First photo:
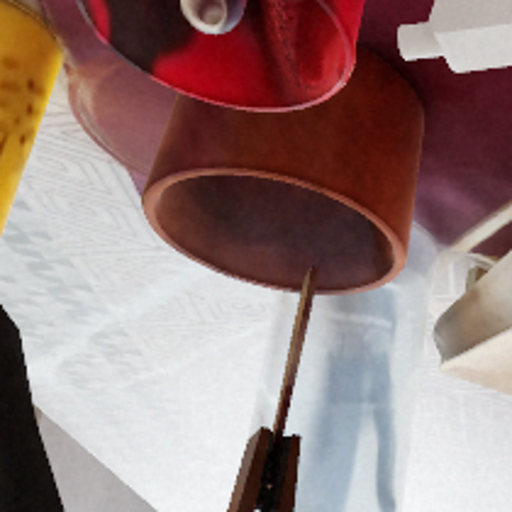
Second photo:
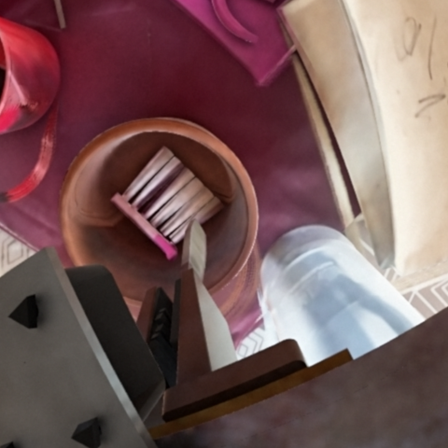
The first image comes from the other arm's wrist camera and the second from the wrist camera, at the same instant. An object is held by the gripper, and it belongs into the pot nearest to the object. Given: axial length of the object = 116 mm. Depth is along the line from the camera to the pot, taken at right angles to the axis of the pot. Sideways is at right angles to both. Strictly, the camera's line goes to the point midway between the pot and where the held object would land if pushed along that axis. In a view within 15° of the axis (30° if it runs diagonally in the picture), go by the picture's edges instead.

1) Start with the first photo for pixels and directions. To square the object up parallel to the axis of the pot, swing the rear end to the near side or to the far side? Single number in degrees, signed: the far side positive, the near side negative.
4
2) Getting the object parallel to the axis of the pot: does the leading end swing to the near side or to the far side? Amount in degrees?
near side, 4 deg
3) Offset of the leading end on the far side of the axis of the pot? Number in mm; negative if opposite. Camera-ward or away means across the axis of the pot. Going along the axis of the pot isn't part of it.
18
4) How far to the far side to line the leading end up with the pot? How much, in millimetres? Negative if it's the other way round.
-18
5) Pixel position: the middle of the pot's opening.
(277,238)
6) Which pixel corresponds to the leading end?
(311,272)
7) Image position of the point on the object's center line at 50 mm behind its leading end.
(293,359)
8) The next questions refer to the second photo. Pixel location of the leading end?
(198,228)
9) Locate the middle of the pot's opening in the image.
(154,223)
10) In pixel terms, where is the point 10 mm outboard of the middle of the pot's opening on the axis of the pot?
(153,229)
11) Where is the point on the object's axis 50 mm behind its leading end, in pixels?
(194,260)
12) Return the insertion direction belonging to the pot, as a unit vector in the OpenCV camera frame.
[0.02, -0.41, 0.91]
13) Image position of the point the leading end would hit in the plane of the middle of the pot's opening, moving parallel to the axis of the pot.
(198,224)
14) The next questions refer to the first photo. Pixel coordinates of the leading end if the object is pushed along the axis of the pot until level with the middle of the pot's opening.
(313,262)
